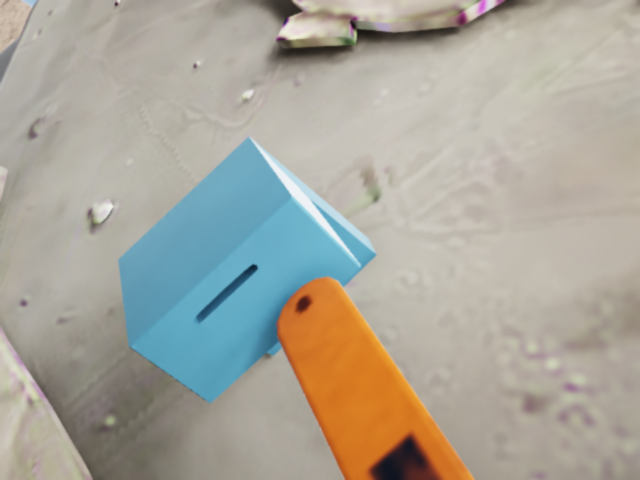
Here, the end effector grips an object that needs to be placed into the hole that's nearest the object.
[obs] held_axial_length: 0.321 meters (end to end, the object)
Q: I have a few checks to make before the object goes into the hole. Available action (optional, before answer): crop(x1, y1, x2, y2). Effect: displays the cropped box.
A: crop(200, 160, 520, 480)
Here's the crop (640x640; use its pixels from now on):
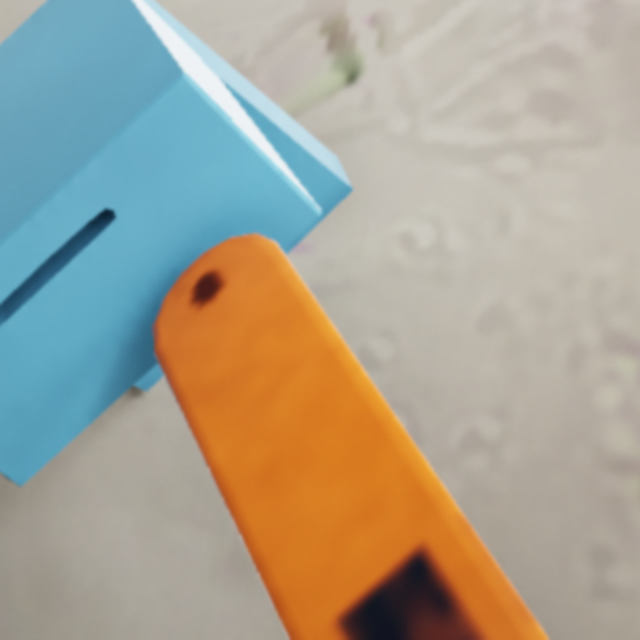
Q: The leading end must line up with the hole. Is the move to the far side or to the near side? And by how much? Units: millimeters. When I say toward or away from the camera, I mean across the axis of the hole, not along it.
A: Near side, 5 mm
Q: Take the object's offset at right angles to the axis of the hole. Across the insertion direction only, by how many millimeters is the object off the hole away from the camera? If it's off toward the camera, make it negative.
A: +5 mm
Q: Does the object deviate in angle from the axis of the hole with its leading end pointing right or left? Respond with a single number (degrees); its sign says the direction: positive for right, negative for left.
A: 0
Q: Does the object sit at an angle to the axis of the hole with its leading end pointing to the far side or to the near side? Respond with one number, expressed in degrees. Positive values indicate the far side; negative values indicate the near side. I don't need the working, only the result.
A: -1
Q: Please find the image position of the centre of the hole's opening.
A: (50, 268)
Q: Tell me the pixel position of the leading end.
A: (195, 263)
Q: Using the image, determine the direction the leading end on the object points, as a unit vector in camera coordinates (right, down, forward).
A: [-0.31, -0.44, 0.85]
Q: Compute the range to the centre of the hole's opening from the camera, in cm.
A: 12.6 cm
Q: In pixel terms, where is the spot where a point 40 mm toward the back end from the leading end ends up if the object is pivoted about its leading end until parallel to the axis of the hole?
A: (359, 554)
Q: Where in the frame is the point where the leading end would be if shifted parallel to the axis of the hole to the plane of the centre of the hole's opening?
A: (190, 255)
